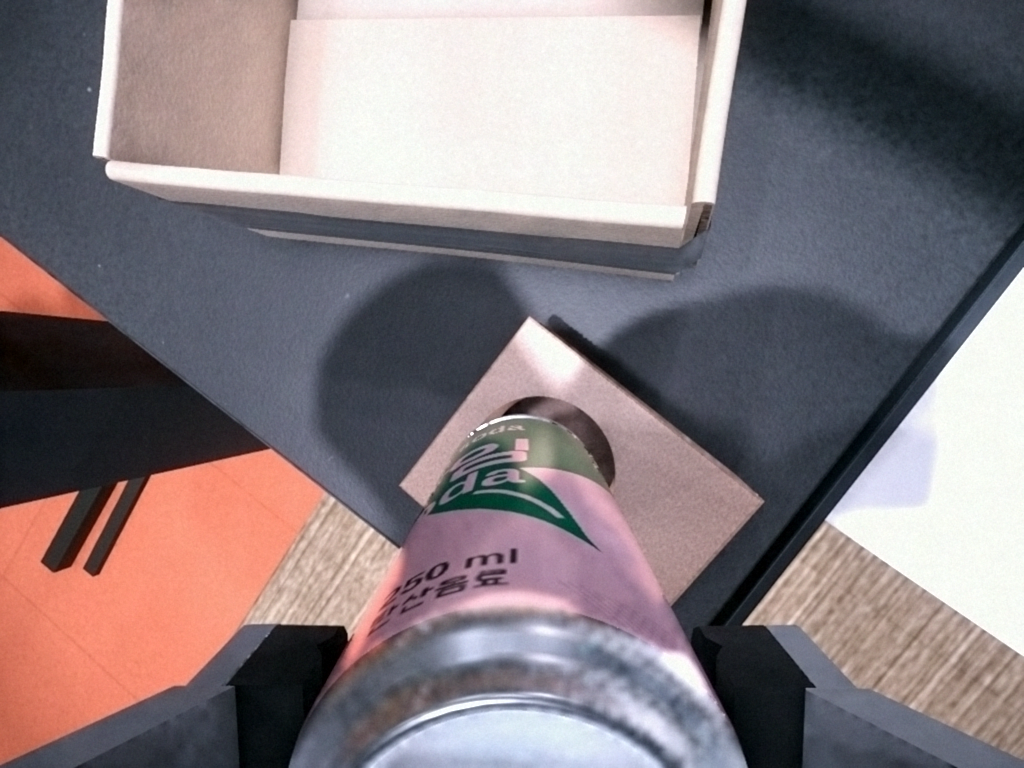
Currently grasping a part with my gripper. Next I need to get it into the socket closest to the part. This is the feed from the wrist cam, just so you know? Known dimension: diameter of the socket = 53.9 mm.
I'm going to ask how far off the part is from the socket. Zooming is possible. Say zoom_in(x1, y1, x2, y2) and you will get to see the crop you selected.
zoom_in(210, 240, 730, 760)
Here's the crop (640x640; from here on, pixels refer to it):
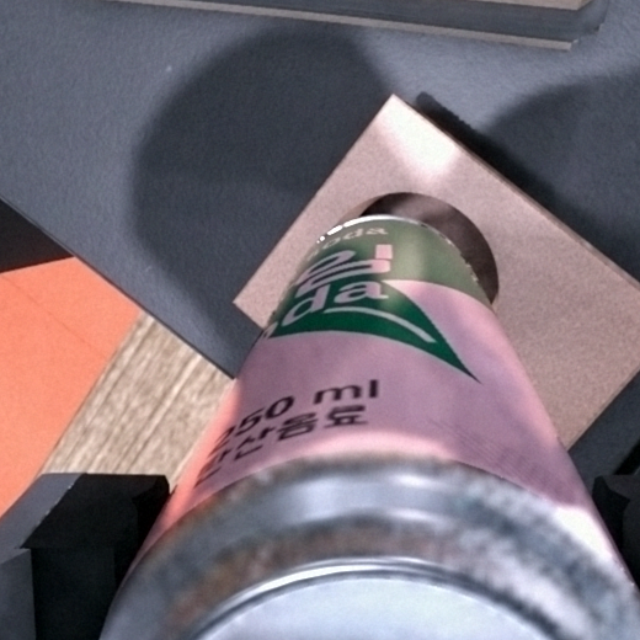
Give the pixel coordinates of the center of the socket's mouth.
(404, 284)
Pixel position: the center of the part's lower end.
(383, 307)
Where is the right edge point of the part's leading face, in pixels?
(479, 306)
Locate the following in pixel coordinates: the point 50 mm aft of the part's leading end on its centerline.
(382, 381)
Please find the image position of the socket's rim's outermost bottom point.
(404, 376)
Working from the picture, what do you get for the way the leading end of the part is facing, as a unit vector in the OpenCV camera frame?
[0.02, -0.11, 0.99]
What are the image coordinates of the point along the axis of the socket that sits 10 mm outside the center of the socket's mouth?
(399, 291)
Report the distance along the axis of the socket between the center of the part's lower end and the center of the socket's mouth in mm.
Can't tell exactly when looking along the axis: about 5 to 26 mm. A side view would help.
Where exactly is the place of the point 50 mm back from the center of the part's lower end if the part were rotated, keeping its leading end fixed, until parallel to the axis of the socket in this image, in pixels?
(339, 359)
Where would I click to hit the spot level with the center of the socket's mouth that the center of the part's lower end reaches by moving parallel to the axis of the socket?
(392, 297)
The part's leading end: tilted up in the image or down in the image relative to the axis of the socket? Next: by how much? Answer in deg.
Up, 5 degrees
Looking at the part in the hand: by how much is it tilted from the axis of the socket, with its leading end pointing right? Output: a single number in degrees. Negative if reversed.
-10
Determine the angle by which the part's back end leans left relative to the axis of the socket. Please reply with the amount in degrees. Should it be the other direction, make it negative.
-10
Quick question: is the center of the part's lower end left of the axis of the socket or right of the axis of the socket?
Left
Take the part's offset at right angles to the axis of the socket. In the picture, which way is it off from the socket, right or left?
left
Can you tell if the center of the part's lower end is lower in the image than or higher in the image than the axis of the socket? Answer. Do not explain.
Lower
